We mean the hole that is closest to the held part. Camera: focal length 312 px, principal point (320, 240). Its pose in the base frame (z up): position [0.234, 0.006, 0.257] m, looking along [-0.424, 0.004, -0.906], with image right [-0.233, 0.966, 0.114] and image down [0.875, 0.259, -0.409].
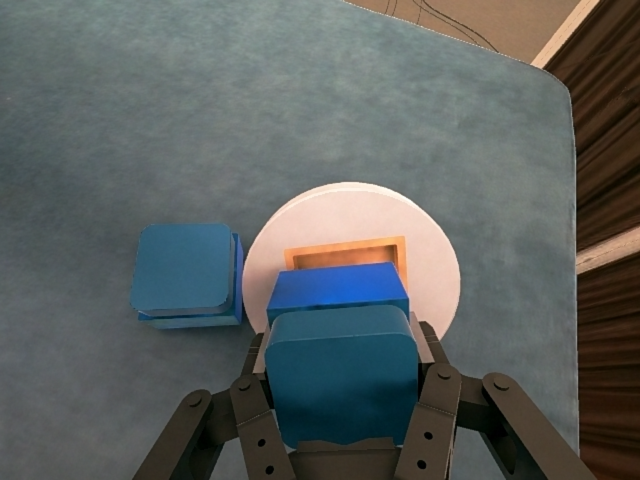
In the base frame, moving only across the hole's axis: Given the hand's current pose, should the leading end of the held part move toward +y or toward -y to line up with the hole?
+y

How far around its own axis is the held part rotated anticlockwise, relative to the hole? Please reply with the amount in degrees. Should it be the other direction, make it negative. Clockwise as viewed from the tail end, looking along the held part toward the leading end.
-1
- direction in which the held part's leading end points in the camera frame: [0.03, -0.35, 0.94]

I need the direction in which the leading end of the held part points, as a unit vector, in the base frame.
[-0.71, -0.05, -0.70]
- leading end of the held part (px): (340, 315)

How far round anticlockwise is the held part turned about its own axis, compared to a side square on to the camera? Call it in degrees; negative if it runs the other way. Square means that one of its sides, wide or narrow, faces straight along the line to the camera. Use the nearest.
3

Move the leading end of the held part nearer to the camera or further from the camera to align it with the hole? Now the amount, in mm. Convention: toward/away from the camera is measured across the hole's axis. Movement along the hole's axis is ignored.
0.4 mm nearer

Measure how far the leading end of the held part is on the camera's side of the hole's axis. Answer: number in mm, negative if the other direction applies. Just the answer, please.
-0.4

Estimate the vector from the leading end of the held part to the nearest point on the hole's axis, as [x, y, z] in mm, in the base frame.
[-2.0, 5.8, 1.6]
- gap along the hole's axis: 20.6 mm
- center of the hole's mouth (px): (349, 296)

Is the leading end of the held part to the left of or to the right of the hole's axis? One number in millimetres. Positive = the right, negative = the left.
-6.3
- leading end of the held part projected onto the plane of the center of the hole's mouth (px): (339, 297)
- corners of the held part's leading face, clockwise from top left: (278, 271), (393, 261), (396, 355), (294, 362)
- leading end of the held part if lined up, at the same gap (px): (351, 314)
